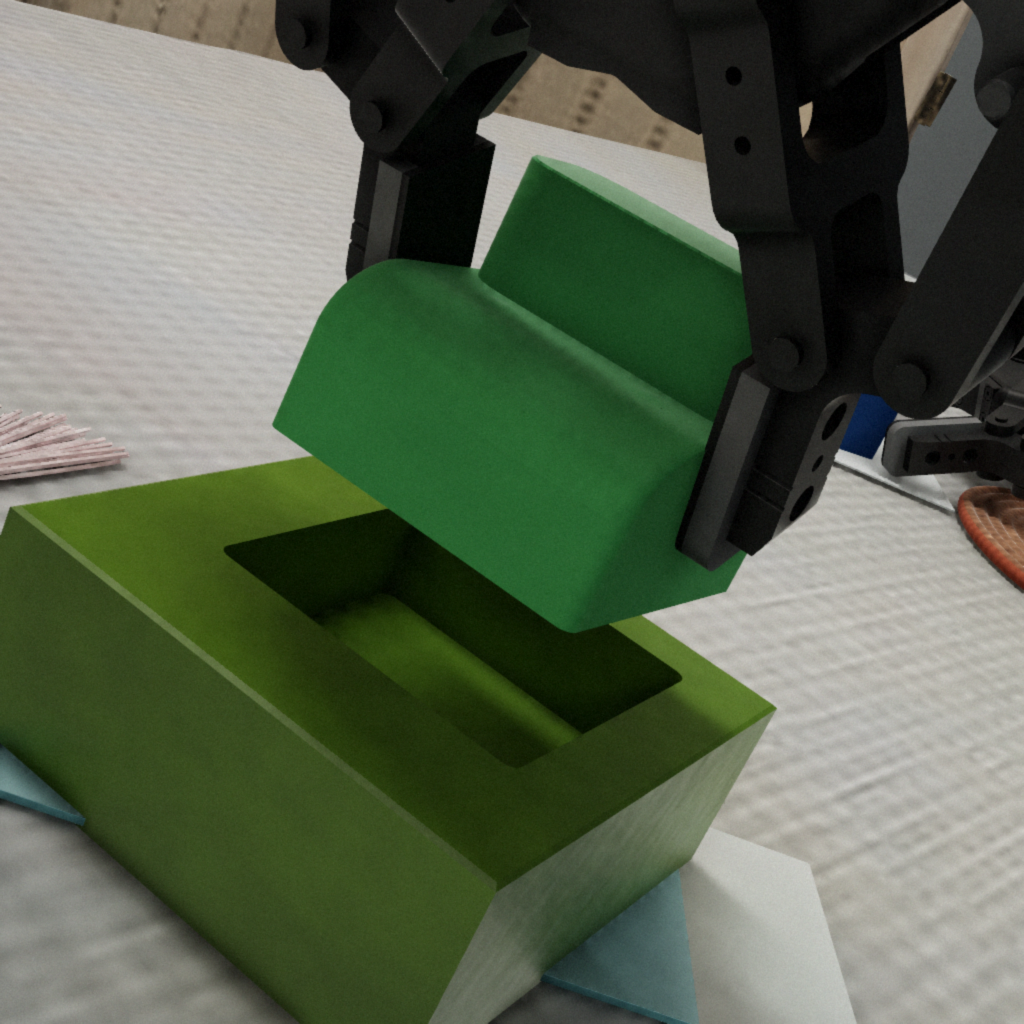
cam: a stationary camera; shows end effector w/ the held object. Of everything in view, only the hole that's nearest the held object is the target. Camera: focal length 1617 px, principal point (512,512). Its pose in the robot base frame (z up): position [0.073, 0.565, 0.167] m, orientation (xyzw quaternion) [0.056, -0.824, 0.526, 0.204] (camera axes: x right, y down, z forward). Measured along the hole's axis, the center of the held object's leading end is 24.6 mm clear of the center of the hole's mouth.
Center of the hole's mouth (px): (464,616)
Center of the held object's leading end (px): (510,510)
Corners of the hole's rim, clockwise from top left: (217,547), (427,499), (686,678), (513,771)
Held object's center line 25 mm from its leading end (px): (573,383)
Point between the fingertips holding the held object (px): (557,427)
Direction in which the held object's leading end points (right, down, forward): [-0.42, 0.86, 0.30]
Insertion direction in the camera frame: [-0.40, 0.84, 0.36]
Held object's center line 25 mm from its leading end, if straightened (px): (570,384)
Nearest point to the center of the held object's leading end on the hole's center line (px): (518,501)
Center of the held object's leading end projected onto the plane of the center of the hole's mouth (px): (456,627)
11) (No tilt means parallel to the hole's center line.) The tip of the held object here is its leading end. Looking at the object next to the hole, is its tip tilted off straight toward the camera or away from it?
Its tip is tilted off toward the camera.
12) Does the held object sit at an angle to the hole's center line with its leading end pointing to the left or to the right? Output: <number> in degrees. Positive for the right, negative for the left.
-1.1
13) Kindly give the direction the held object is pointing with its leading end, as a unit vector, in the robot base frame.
[0.04, 0.06, -1.00]
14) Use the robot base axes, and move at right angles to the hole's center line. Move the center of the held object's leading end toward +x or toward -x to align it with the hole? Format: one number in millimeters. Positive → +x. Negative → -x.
-2.2
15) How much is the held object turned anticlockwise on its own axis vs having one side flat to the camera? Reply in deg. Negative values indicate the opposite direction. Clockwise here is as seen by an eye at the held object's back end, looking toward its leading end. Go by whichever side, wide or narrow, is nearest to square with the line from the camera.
-24.7
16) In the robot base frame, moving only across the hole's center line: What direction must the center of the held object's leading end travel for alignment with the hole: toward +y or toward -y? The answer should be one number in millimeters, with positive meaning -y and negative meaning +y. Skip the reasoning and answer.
5.1
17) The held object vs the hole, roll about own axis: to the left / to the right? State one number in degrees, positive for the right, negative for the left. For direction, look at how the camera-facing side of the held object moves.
-1.5
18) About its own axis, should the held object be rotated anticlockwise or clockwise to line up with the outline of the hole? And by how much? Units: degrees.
1.5° anticlockwise
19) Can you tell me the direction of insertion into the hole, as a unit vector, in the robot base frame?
[0.00, 0.00, -1.00]
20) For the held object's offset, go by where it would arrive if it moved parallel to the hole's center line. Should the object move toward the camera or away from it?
away
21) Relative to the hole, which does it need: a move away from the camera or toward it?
away
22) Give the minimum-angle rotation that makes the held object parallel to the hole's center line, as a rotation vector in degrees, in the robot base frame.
[-3, 2, 0]
